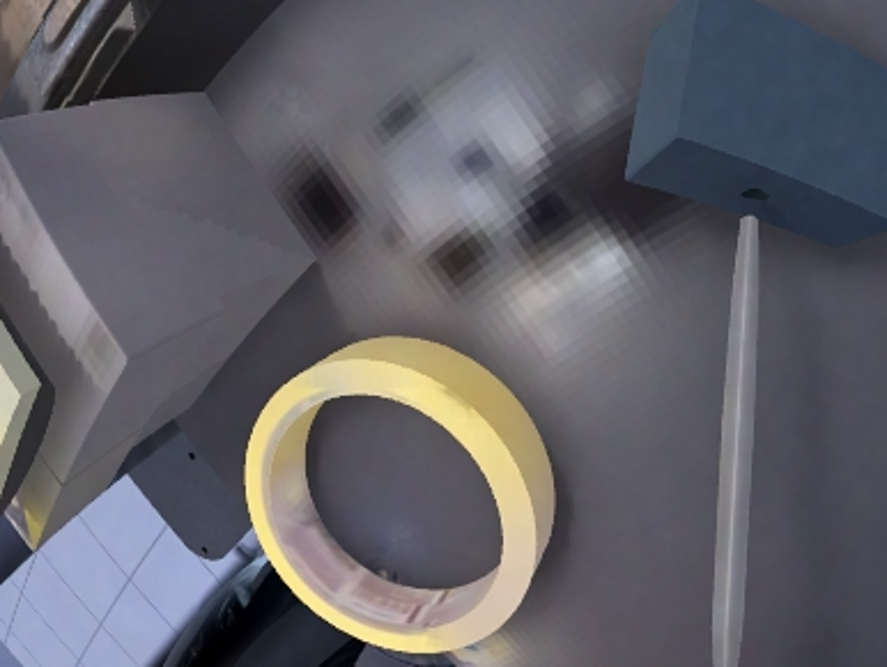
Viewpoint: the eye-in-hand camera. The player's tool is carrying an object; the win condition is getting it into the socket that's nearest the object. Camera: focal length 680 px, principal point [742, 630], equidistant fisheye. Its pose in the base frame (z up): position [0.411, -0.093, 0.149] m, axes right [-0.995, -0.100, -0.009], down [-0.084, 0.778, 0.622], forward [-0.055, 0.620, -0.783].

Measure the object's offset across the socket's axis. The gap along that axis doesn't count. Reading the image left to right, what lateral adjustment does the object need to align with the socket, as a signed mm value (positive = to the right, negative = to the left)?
+1.0 mm
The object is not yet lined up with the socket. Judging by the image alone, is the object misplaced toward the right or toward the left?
Toward the left
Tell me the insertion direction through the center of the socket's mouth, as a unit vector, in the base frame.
[0.00, -0.88, -0.47]
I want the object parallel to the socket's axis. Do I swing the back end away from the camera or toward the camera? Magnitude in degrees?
0 deg
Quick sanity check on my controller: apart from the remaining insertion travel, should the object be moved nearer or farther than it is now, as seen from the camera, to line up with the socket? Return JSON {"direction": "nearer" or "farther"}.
{"direction": "farther"}
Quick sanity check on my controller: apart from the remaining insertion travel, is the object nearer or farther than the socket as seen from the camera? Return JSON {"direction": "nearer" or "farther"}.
{"direction": "nearer"}
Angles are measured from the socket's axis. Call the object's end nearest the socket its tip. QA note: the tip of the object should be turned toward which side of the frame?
Right
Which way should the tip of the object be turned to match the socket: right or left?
Right
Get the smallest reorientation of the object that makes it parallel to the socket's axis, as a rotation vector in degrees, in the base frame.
[0, 1, -2]
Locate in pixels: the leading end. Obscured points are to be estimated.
[749, 218]
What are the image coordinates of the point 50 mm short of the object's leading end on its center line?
[735, 469]
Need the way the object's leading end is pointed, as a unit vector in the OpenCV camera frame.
[0.05, -0.98, -0.19]
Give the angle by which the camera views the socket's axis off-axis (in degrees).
64 deg
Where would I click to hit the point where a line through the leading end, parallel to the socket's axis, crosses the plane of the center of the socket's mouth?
[752, 189]
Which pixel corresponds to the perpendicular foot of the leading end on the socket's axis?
[753, 223]
